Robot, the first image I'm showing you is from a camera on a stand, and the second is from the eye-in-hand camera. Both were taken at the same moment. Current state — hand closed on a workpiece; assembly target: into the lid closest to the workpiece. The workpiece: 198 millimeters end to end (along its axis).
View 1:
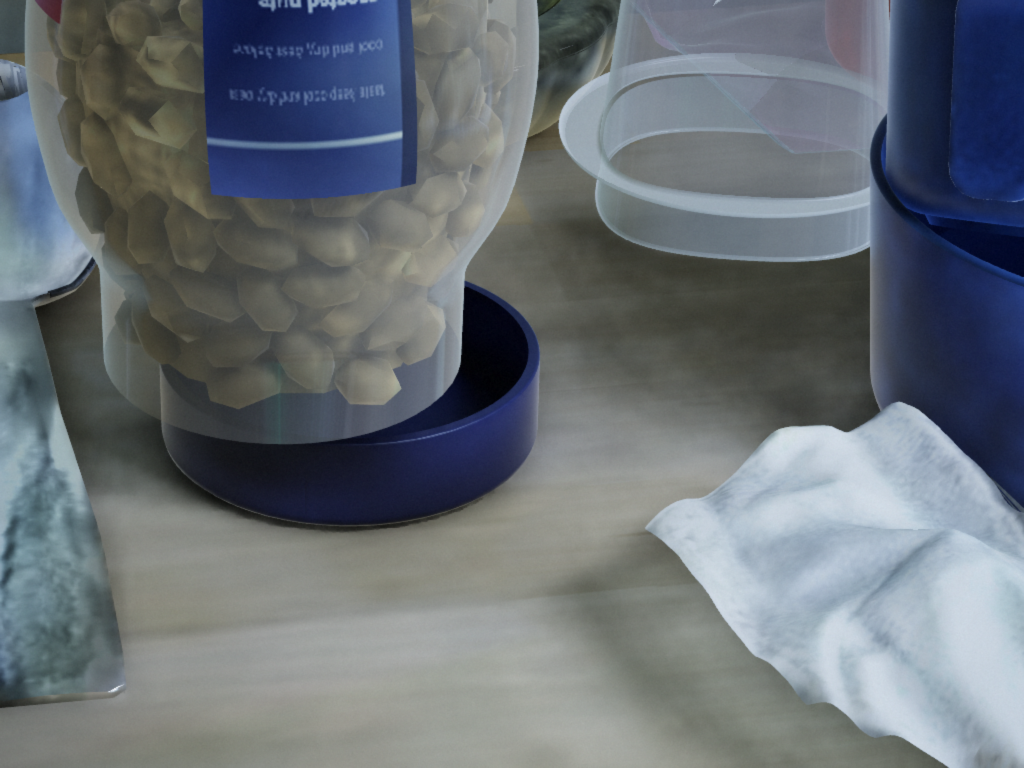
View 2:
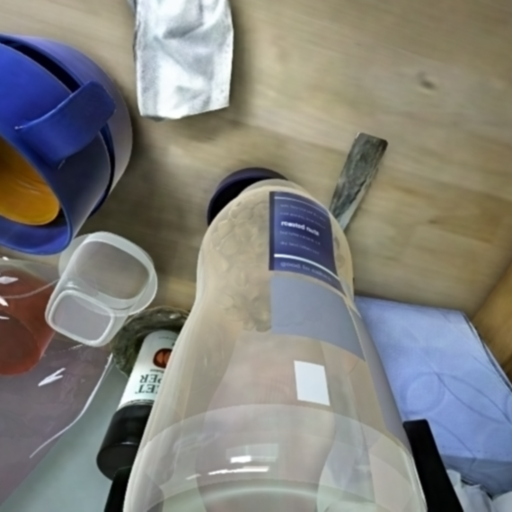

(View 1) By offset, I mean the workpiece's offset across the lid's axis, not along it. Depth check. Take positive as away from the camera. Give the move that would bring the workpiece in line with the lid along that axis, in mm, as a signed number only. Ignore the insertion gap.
+6.4
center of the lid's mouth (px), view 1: (350, 347)
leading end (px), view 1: (283, 354)
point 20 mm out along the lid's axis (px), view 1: (349, 245)
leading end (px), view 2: (274, 221)
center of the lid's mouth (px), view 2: (254, 221)
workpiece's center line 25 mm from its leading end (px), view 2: (274, 239)
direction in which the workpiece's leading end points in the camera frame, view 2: [0.04, -0.51, 0.86]
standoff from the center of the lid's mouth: 2.3 mm
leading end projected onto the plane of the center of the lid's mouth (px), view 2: (274, 220)
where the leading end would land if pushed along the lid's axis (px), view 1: (283, 366)
